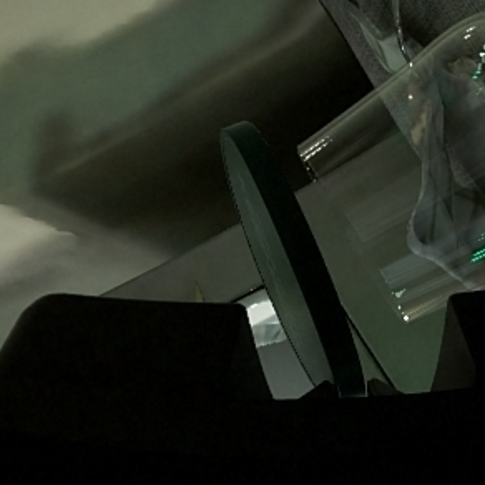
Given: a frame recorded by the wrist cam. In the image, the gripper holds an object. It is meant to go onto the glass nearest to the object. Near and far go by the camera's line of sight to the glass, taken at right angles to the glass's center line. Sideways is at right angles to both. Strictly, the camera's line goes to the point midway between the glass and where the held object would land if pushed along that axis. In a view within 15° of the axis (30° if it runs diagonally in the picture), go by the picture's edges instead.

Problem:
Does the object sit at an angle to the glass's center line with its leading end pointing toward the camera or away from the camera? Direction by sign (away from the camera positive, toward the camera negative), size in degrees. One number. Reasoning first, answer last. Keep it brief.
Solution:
If it were straight, the object would be seen about 93° from end-on
It's seen about 82° from end-on
Its back end leans 93 - 82 = 11° toward the camera, so its leading end points away from the camera
So: 11

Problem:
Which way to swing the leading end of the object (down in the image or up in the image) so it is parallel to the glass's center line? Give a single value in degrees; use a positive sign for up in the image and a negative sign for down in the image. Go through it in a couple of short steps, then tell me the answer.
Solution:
Leading end at (296, 266)
10 mm back along its center line: (262, 278)
If it were straight, that would be at (265, 283)
The difference has a component of 5.3 px up in the image
At about 3.55 px/mm, that's 5.3 / 3.55 = 1.5 mm
Its back end leans asin(1.5 / 10) = 9° that way, so its leading end points down in the image
So: 9

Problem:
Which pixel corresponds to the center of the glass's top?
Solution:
(349, 236)

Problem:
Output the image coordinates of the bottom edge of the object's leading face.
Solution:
(357, 405)

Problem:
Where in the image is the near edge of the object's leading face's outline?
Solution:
(323, 257)

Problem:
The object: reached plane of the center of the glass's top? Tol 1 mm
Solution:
no

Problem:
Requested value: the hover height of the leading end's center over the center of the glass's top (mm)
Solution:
18.6 mm

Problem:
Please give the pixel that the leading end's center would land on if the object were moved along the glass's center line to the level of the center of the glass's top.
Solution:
(353, 233)

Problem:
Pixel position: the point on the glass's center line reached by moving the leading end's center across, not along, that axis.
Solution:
(300, 264)
